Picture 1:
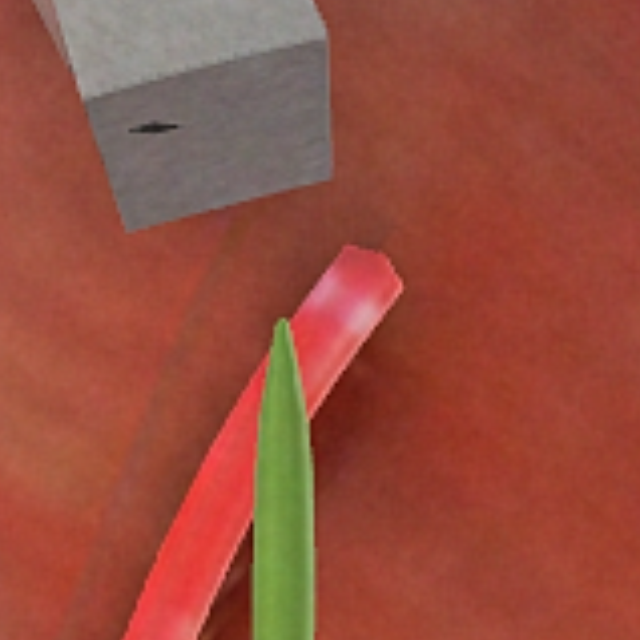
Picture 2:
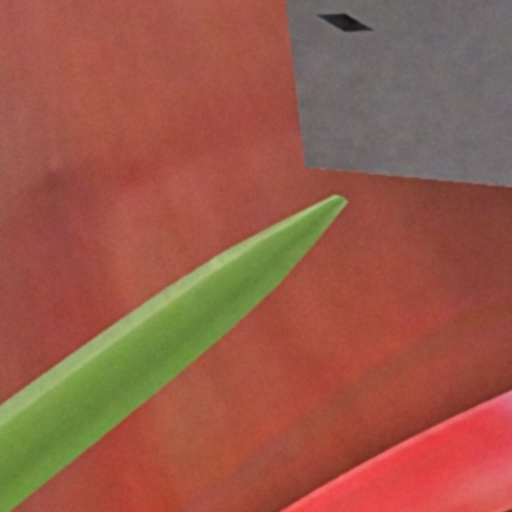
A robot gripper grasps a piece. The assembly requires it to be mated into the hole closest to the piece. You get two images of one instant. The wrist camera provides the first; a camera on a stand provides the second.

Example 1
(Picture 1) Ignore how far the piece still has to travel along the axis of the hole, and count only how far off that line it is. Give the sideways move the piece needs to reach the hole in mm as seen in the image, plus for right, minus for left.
-7 mm

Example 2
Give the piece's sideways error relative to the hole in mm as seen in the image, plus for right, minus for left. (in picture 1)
+7 mm

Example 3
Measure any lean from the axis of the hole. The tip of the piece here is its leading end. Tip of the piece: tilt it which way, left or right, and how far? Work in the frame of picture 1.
15° to the left

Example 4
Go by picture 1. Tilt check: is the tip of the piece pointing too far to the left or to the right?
right

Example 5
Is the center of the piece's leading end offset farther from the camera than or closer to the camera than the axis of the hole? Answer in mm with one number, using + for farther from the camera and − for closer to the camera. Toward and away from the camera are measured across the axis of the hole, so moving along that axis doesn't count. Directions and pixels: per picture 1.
9

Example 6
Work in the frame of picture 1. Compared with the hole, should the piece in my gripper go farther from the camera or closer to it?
It should go closer to the camera.

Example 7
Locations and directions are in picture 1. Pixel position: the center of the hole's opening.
(155,128)

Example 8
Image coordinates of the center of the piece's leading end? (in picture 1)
(282,319)

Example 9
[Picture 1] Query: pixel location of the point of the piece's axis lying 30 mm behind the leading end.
(284,569)

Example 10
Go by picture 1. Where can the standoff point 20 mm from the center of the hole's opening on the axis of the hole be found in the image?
(196,258)

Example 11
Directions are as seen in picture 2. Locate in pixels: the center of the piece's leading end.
(342,196)

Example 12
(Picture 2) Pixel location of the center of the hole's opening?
(344,22)

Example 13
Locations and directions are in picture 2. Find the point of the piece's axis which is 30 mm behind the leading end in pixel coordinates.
(76,400)

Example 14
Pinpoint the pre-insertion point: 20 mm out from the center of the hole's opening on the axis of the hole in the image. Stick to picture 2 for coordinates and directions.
(277,85)

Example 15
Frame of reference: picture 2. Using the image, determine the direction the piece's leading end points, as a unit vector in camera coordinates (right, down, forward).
[0.75, -0.41, 0.52]

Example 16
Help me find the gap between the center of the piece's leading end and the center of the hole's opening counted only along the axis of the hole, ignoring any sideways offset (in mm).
26 mm

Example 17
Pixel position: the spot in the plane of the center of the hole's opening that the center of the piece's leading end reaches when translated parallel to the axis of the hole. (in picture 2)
(416,88)

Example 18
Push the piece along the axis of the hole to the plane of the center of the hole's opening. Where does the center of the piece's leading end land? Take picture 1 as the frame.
(224,151)
